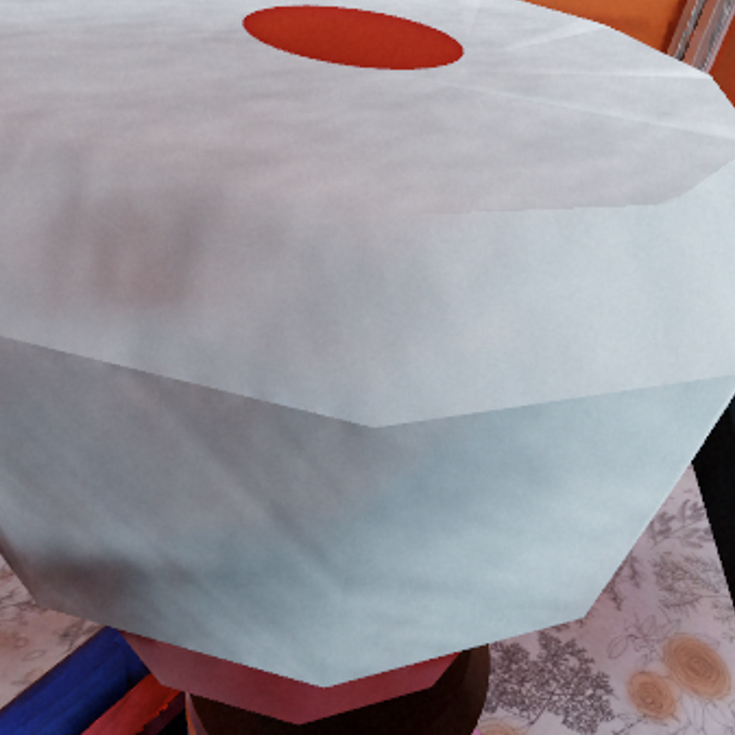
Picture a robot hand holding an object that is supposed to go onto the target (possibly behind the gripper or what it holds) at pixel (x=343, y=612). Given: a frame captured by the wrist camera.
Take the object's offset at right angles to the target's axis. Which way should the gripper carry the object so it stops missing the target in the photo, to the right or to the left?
It should carry it to the right.
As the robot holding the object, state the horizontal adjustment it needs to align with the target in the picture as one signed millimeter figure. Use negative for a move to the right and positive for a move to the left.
-8.2 mm
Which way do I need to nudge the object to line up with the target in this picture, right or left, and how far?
Right, 8.2 mm
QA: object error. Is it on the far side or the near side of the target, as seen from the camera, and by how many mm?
Far side, 5.3 mm
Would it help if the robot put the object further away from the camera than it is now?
No
